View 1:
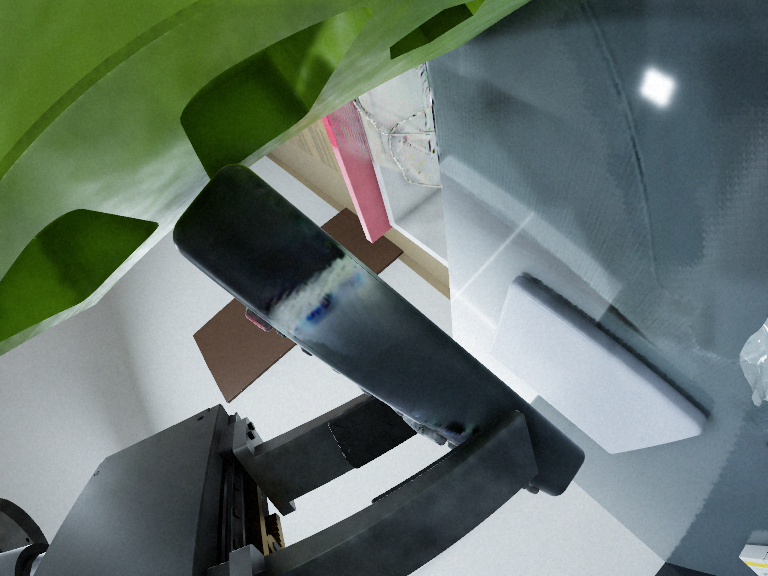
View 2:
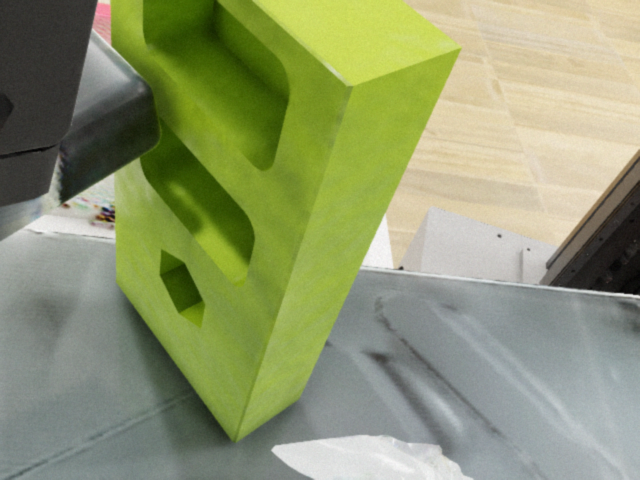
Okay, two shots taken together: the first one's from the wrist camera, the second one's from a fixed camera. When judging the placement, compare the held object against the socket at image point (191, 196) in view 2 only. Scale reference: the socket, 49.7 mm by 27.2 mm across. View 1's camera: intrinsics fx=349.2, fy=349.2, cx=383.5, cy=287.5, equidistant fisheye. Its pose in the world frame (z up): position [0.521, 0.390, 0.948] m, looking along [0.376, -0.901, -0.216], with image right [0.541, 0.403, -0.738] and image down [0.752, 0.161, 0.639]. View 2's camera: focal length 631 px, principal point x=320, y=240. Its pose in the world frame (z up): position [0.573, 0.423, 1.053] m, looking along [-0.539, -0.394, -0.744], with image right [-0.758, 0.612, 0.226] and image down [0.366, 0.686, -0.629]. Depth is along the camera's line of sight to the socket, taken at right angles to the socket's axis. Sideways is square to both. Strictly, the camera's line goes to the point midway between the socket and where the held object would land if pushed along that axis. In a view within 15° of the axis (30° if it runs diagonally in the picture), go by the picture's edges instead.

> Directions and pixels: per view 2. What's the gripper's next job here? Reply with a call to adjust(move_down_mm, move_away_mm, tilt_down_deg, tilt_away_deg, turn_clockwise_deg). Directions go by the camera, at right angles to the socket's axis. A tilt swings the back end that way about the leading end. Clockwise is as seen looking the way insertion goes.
adjust(36.8, -9.9, -12, -7, -2)
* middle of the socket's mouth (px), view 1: x=267, y=113
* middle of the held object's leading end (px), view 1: x=208, y=209
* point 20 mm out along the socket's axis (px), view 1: x=334, y=205
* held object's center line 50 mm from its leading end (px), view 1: x=355, y=326
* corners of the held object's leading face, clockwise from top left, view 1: x=227, y=155, x=236, y=195, x=197, y=244, x=163, y=232
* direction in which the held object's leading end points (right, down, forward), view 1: [-0.73, -0.60, -0.33]
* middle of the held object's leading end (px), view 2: x=112, y=63
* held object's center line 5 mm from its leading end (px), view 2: x=94, y=73
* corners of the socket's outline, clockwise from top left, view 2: x=141, y=95, x=258, y=227, x=241, y=295, x=139, y=171
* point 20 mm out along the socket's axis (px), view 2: x=119, y=225
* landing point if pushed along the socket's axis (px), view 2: x=123, y=61
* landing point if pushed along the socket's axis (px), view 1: x=201, y=200
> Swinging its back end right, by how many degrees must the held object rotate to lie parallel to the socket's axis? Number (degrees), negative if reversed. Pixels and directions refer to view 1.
-13.0
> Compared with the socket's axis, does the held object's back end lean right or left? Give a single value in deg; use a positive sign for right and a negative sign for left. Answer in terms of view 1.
13.0
